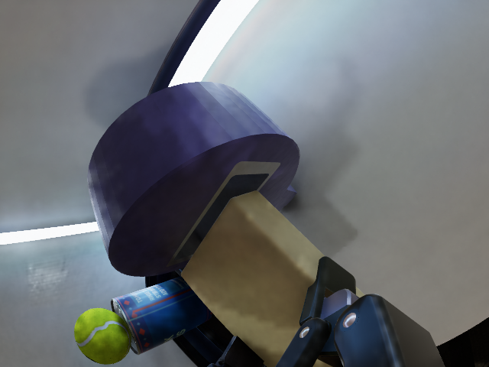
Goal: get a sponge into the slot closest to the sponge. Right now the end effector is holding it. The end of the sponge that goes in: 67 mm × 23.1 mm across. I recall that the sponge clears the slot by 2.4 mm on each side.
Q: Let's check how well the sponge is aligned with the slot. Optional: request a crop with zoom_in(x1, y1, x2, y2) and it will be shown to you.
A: zoom_in(70, 77, 360, 367)
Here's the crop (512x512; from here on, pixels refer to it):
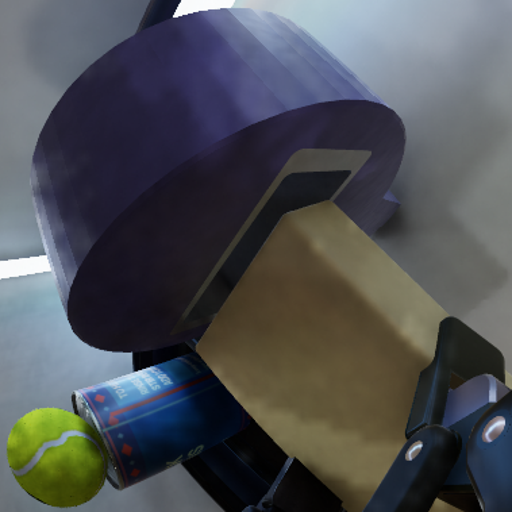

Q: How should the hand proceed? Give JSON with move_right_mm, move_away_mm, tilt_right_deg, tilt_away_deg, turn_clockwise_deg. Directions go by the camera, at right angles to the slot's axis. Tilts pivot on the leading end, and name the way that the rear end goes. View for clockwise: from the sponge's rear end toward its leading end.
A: {"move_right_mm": 5.3, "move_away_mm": -4.8, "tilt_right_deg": -8, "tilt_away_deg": -2, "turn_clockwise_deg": -1}

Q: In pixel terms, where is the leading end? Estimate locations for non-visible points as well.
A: x=253, y=281

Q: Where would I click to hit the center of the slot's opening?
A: x=257, y=256

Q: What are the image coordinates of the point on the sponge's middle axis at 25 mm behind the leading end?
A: x=308, y=342

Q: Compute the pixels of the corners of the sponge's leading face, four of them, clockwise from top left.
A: x=282, y=210, x=330, y=196, x=236, y=324, x=191, y=348

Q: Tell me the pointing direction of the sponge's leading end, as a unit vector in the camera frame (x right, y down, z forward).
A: [-0.67, -0.66, 0.33]

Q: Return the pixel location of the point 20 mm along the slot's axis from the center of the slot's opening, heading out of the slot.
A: x=295, y=311

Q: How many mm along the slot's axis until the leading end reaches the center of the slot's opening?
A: 4.3 mm

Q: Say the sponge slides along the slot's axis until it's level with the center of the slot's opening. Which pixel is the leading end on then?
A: x=246, y=270
